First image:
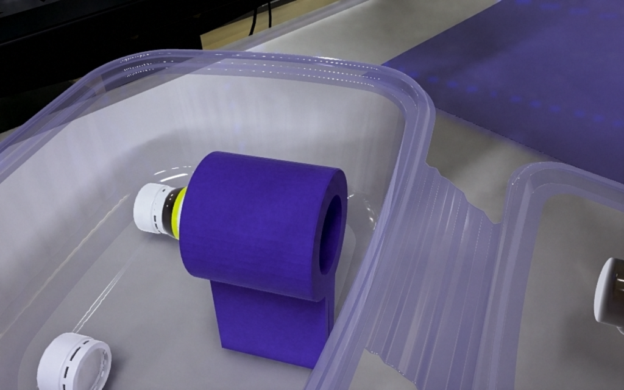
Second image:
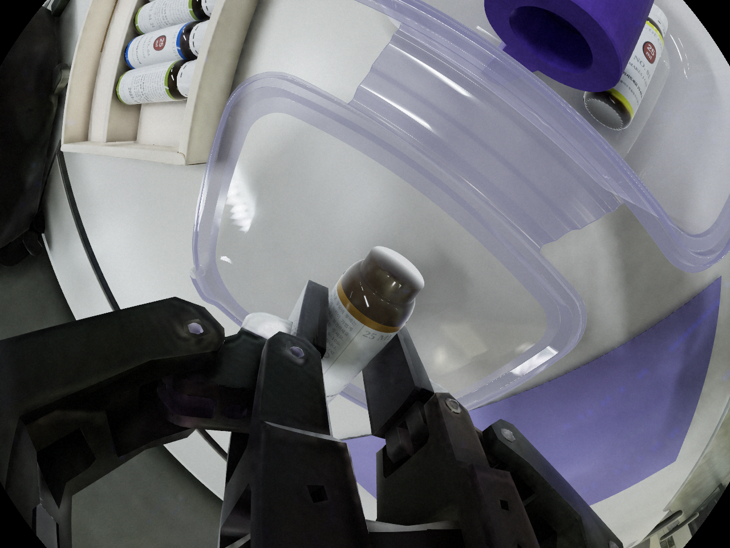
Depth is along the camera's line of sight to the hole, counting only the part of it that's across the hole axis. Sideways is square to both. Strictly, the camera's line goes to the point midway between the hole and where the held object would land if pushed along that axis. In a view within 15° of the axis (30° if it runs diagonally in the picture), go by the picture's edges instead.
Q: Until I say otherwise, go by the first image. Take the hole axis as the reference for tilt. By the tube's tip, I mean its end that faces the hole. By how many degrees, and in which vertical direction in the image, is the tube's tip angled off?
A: 4° up

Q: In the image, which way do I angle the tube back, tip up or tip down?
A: Tip down

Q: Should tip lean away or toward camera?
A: away

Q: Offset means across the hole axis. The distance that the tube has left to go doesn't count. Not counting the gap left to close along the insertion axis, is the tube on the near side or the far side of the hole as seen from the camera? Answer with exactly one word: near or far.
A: far

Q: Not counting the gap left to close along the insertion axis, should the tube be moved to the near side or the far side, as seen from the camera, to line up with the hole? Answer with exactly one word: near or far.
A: near

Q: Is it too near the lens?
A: No

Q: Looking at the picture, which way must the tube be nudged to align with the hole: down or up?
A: Up

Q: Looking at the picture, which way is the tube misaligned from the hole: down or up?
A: Down

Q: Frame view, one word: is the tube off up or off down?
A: down
